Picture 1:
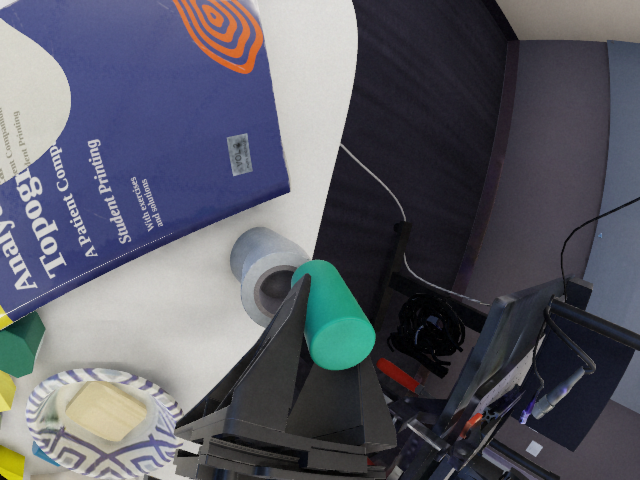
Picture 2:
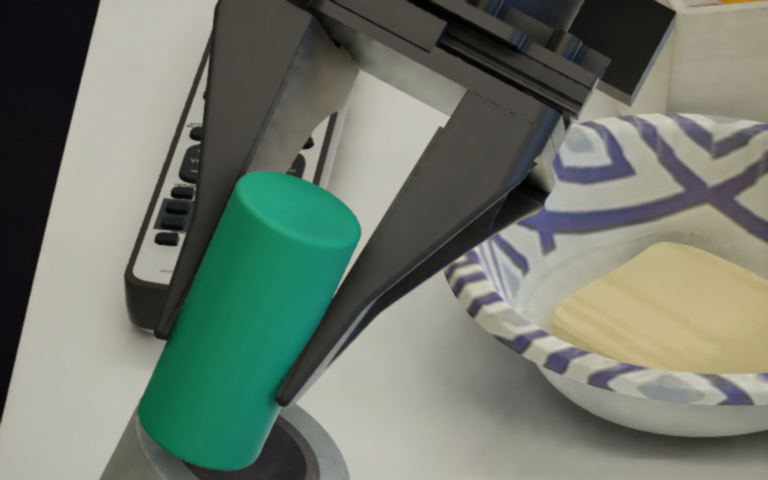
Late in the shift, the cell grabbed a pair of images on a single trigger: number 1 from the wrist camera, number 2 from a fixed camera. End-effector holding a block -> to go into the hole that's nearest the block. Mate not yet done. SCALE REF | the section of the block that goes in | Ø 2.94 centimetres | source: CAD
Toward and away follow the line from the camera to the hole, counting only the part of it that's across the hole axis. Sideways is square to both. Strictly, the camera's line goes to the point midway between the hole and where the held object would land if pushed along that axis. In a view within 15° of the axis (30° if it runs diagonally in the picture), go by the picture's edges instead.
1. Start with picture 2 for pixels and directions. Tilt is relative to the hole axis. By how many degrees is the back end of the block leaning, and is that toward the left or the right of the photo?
3°, toward the left.
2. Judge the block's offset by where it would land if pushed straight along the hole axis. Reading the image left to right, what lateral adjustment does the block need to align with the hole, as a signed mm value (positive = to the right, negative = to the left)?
+11 mm
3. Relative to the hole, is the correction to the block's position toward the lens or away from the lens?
Away from the lens
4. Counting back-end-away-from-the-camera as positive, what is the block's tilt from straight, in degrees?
7 degrees
